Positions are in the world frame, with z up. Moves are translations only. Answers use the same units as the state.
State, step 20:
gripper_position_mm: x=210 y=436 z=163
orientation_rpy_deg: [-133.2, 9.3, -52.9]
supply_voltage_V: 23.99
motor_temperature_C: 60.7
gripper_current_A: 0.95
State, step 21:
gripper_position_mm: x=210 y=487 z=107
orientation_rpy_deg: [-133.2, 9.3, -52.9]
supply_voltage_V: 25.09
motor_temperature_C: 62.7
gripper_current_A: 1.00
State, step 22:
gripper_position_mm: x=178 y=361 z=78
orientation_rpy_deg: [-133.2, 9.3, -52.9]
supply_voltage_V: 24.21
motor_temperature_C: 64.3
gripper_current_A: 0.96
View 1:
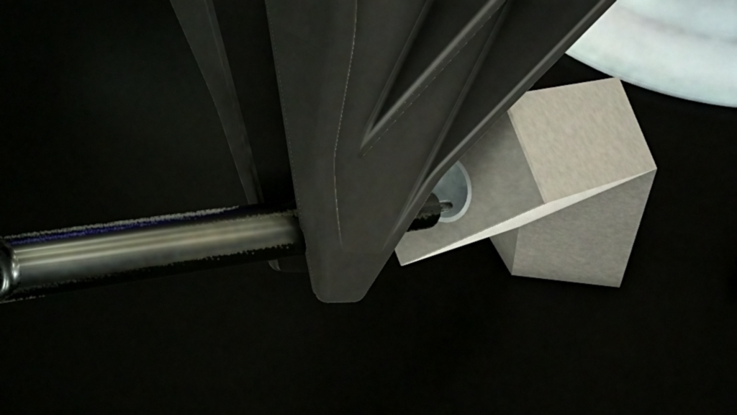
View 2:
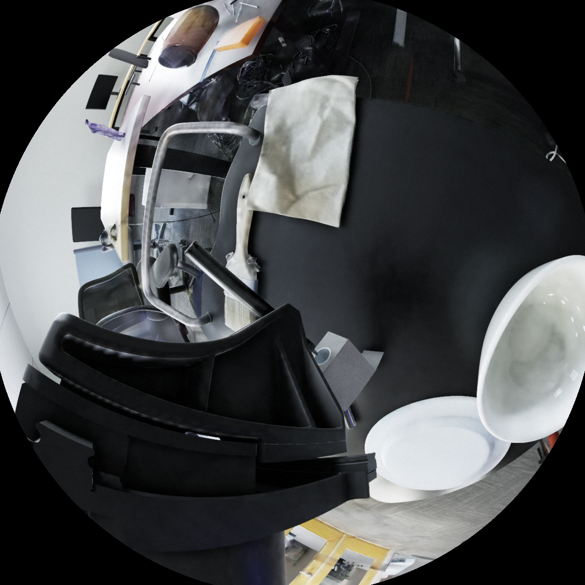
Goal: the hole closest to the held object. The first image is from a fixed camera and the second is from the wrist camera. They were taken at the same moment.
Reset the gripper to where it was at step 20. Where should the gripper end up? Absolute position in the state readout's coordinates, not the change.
x=210 y=436 z=163

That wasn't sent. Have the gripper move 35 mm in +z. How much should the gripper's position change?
x=0 y=0 z=35
